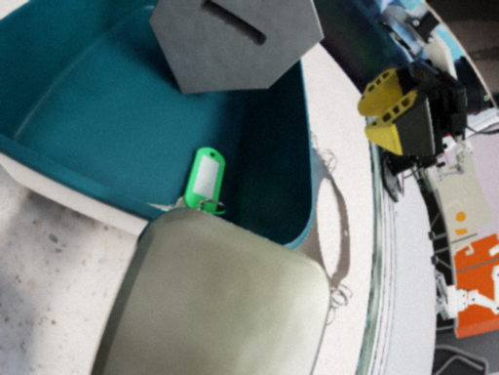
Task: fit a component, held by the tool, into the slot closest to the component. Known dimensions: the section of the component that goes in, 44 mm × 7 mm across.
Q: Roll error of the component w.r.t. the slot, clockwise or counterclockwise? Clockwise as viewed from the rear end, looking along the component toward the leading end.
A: Counterclockwise
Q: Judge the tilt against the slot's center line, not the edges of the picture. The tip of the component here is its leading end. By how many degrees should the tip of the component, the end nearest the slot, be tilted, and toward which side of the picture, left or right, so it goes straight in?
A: 11° to the left
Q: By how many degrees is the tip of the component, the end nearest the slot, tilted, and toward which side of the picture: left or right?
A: 11° to the right
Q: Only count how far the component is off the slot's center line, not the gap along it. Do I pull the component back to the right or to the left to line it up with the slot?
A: left
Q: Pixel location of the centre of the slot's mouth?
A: (232, 21)
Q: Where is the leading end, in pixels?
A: (258, 236)
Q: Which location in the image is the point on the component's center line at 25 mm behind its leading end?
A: (221, 351)
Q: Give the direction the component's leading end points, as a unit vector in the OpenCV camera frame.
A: [0.29, -0.82, 0.49]
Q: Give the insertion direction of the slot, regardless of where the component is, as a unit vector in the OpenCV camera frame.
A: [0.10, -0.86, 0.50]
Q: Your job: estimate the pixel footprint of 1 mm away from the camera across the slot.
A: 1.5
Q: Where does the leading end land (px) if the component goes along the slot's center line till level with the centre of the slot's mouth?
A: (273, 24)
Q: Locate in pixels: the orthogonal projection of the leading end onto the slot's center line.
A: (153, 222)
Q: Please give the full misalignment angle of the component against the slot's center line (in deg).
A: 11 degrees
